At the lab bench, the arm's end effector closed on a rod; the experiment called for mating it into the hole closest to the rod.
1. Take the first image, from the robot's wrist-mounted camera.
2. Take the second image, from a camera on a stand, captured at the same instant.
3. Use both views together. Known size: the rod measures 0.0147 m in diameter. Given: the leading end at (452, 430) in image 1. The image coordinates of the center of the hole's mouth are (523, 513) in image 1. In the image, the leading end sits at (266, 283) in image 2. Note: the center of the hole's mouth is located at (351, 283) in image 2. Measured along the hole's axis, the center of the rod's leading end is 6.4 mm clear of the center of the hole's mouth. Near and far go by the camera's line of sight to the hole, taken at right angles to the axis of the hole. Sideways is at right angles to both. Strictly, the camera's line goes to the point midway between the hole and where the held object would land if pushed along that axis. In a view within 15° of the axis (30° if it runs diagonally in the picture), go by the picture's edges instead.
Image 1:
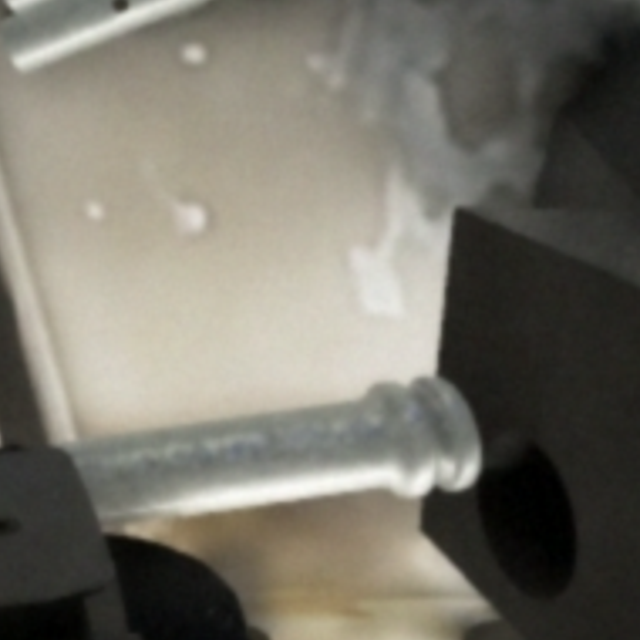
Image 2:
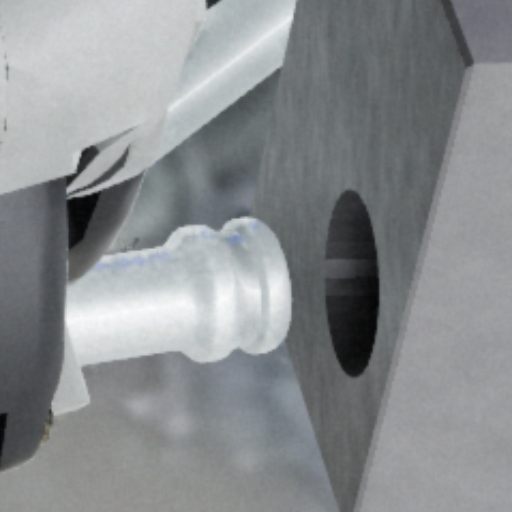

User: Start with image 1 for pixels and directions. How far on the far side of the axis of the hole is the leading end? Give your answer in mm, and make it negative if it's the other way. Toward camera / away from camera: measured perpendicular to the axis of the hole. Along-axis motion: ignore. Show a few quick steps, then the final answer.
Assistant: Image 1: leading end at (452, 430), hole at (523, 513)
Image 2: leading end at (266, 283), hole at (351, 283)
Let g be the gap along the axis, d the offset away from image 1's camera, and s the offset downward in image 1
s ≈ -10.3 mm
In image 1 it looks 6.5 mm out along the axis: 0.84 g + 0.54 d + 0.02 s = 6.5
In image 2 it looks -0.3 mm across the axis (down is positive): 0.96 d + 0.26 s = -0.3
Solving: g = 6.4 mm, d = 2.5 mm
Answer: 2.5

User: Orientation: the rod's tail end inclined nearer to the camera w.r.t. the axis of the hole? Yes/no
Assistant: no
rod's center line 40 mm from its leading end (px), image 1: (165, 472)
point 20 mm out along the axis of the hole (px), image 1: (377, 514)
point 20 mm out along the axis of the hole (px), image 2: (169, 288)
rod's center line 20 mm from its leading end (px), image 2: (94, 310)
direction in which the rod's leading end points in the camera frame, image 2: [0.92, -0.16, 0.36]
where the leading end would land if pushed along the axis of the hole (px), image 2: (323, 281)
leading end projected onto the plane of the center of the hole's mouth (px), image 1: (496, 430)

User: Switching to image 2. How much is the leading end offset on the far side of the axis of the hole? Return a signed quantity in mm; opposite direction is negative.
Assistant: 10.6

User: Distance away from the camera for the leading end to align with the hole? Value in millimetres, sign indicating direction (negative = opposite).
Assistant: -10.6
